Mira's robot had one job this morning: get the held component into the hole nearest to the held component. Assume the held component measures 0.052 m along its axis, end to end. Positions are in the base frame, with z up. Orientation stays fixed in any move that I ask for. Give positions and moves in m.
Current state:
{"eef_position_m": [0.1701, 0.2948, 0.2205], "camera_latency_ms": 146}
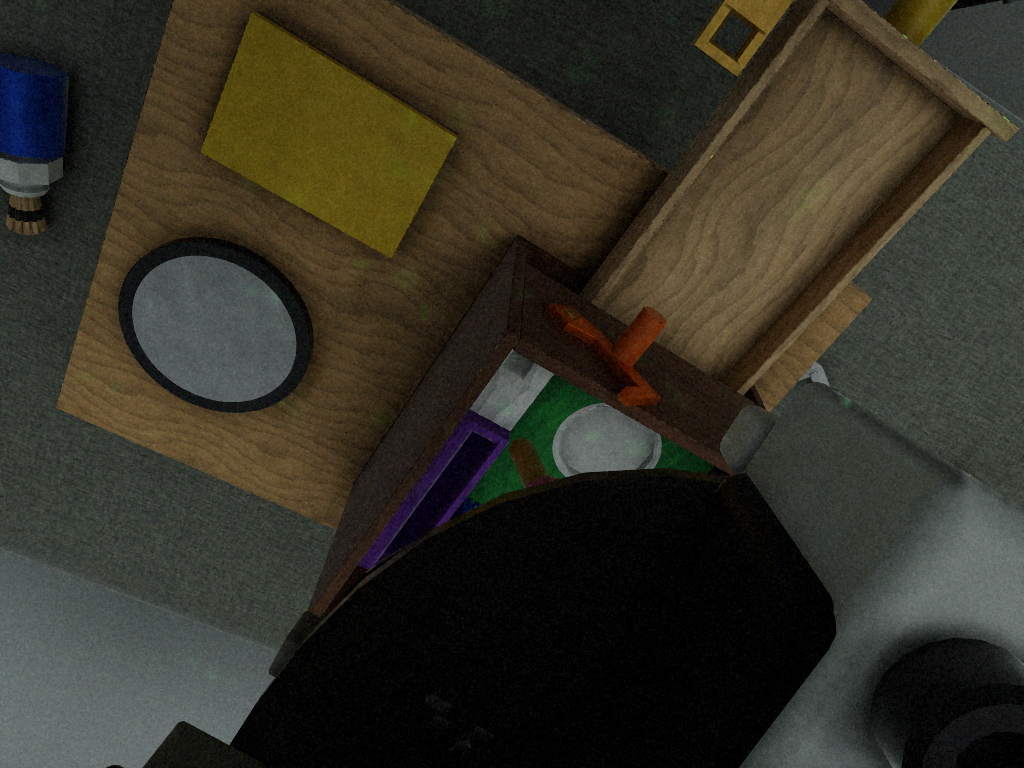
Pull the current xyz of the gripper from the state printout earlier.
[0.1701, 0.2948, 0.2205]
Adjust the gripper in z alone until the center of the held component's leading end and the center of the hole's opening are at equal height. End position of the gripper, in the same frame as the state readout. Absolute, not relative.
[0.1701, 0.2948, 0.1678]
